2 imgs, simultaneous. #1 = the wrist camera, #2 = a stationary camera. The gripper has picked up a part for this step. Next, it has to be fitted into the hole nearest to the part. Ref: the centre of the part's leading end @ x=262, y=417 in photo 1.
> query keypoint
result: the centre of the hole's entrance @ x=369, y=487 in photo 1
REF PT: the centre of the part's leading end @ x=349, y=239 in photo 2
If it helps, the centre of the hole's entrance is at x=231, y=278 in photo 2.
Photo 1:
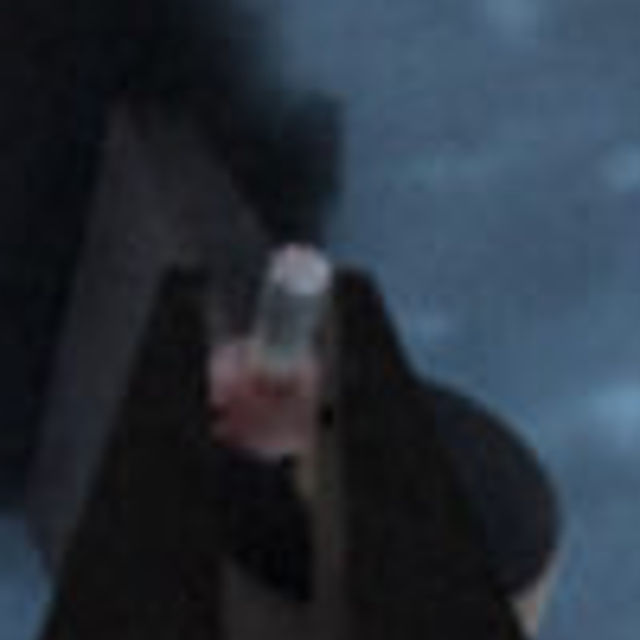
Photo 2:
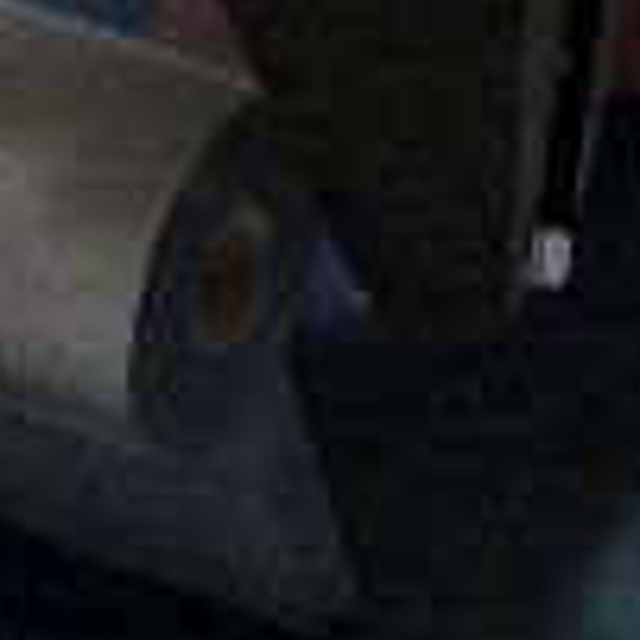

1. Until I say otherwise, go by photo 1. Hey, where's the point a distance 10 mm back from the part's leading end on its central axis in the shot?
x=296, y=279

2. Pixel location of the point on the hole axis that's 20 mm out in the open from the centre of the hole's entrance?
x=467, y=128

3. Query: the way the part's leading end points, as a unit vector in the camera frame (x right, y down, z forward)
[-0.10, 0.62, 0.78]

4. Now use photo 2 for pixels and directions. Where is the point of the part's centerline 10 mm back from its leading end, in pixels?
x=544, y=257

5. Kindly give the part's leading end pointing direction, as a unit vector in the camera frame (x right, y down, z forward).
[-0.90, -0.08, 0.42]

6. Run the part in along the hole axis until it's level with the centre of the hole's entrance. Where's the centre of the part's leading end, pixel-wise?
x=292, y=220

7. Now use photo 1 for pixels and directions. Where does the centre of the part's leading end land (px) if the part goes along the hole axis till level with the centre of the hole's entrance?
x=250, y=468

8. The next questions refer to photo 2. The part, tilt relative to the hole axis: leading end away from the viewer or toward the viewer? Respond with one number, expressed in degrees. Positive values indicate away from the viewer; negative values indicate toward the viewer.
7

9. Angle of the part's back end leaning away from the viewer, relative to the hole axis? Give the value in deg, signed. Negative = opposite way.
-7

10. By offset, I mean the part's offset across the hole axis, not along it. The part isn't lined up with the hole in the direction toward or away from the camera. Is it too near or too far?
Too far

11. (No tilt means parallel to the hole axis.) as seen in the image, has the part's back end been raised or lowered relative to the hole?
it's been raised.

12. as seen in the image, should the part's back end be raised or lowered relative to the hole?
it should be lowered.
